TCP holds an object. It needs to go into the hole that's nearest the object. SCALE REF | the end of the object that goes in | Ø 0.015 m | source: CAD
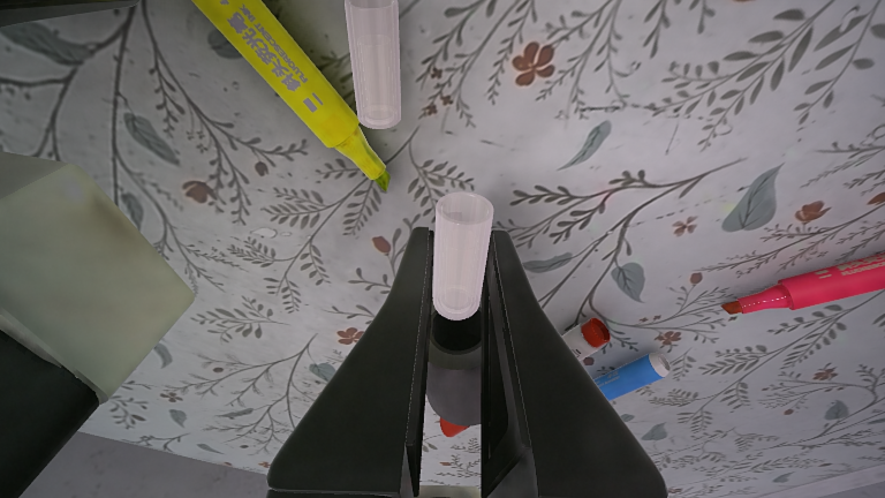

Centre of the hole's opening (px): (458, 326)
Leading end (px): (456, 302)
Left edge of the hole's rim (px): (430, 330)
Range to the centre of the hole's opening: 15.1 cm
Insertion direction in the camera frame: [0.11, 0.71, 0.70]
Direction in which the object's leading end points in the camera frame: [-0.04, 0.76, 0.65]
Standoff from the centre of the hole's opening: 13 mm
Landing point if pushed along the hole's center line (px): (459, 326)
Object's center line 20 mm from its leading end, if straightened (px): (449, 258)

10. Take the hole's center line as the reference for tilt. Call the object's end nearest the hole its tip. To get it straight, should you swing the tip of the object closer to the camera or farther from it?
farther

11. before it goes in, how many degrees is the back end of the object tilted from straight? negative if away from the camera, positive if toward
-4°

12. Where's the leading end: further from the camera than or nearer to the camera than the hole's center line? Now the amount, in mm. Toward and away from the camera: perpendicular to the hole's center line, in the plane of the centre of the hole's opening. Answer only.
0 mm
